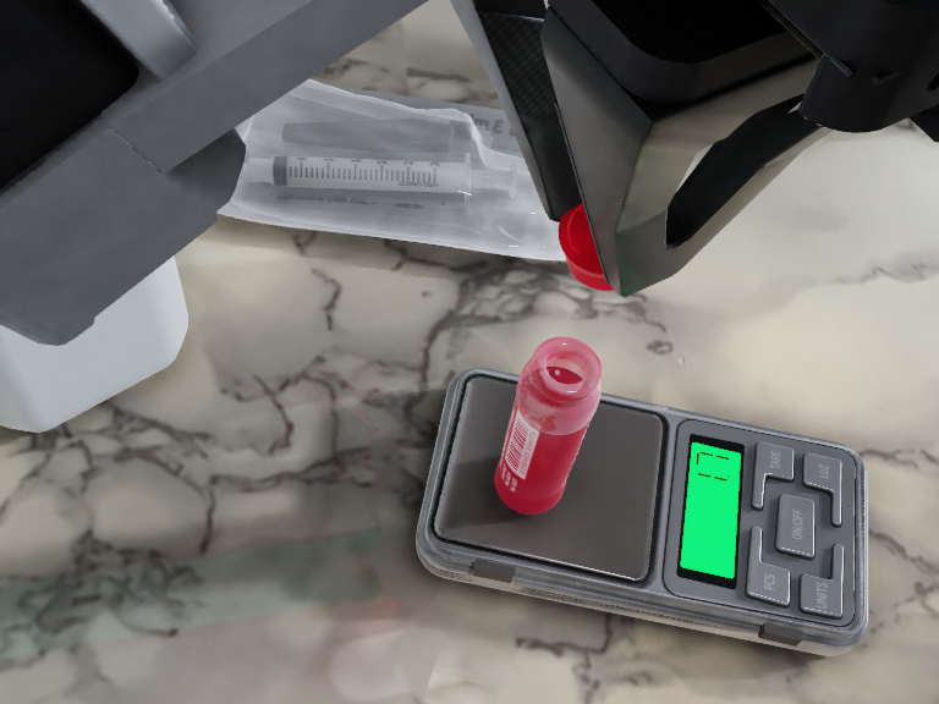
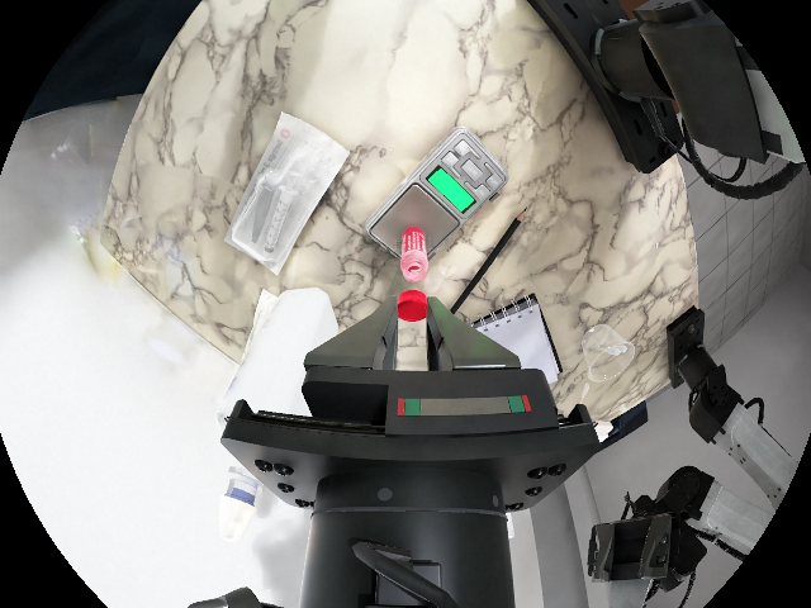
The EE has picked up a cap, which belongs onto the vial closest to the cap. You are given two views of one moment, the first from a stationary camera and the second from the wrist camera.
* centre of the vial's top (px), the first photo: (567, 364)
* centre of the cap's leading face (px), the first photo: (607, 254)
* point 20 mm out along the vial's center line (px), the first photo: (583, 312)
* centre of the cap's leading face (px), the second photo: (412, 299)
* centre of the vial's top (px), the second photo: (414, 272)
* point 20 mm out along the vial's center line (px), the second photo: (414, 289)
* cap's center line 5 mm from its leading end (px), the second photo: (412, 306)
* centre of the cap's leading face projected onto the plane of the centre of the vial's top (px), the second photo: (412, 267)
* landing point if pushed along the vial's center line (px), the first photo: (575, 352)
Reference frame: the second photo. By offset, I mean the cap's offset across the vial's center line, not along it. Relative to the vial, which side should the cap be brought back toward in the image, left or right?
Right
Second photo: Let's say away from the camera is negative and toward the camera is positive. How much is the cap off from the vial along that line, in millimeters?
+3.4 mm
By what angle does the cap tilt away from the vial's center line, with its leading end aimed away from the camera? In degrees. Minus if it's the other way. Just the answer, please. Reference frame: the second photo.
-14
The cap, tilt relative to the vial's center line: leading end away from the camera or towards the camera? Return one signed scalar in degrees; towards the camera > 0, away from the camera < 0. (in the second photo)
+14
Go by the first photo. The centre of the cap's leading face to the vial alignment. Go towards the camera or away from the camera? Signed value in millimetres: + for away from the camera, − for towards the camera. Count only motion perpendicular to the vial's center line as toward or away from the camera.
-3.6
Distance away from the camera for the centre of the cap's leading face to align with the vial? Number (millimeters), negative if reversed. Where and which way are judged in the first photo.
-3.6
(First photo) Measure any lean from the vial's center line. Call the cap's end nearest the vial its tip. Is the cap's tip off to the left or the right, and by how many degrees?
The right, 9°
